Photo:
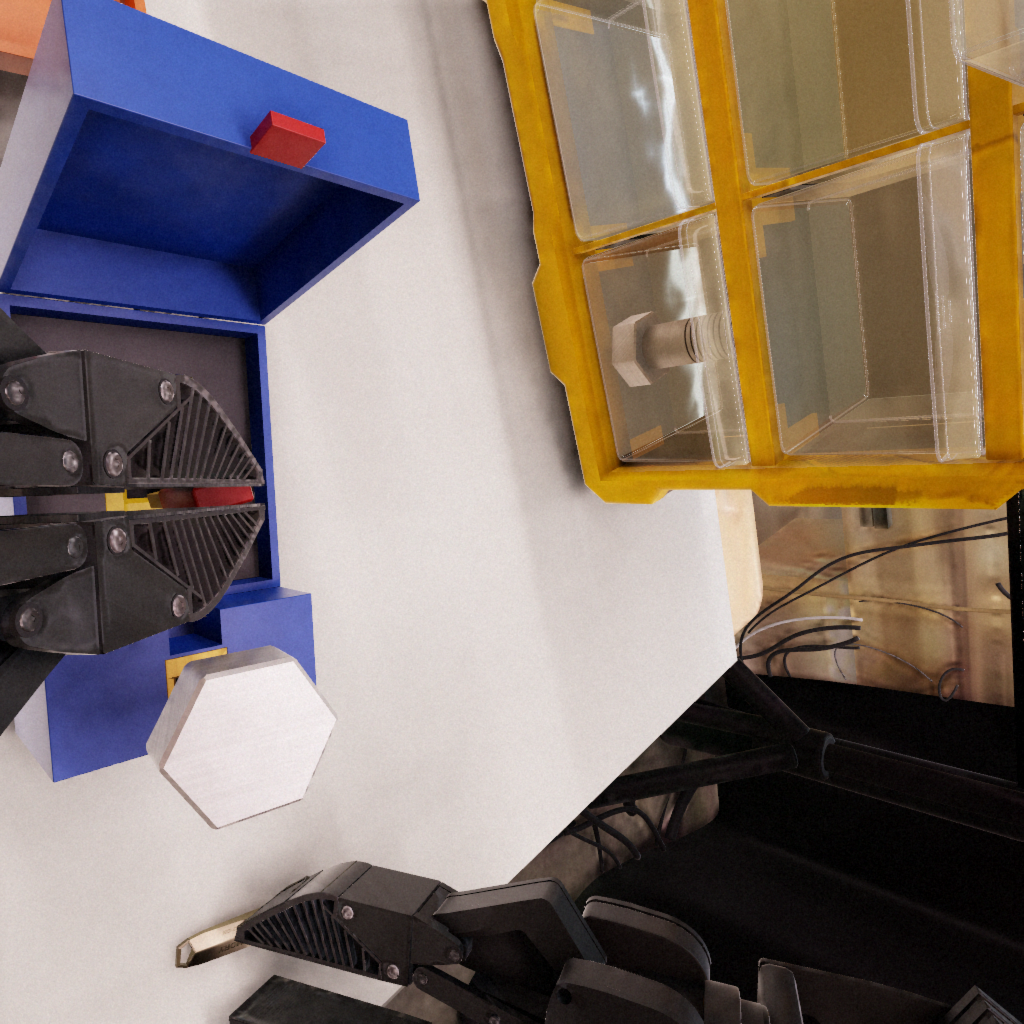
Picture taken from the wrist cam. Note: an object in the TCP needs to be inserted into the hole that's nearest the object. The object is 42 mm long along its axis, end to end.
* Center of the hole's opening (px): (149, 488)
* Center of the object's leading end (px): (167, 496)
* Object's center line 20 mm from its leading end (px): (192, 495)
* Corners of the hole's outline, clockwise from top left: (123, 477), (172, 476), (174, 499), (125, 501)
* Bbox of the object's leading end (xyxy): [146, 484, 187, 508]
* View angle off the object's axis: 19 degrees
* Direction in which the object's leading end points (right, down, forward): [-0.72, -0.01, 0.70]
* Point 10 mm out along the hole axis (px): (160, 488)
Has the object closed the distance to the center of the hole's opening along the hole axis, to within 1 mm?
No
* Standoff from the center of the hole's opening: 15.8 mm
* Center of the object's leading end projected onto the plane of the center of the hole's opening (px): (150, 496)
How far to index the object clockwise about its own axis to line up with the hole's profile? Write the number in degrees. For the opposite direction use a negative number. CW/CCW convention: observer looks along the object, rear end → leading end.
12
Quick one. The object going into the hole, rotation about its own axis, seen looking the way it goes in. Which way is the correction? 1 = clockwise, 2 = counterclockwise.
1
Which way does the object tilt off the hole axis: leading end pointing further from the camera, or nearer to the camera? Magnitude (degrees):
Nearer, 1 degree
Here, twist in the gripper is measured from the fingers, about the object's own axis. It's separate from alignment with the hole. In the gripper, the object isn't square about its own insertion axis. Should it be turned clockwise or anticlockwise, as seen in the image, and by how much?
clockwise, 13°
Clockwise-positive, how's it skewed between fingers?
-13°
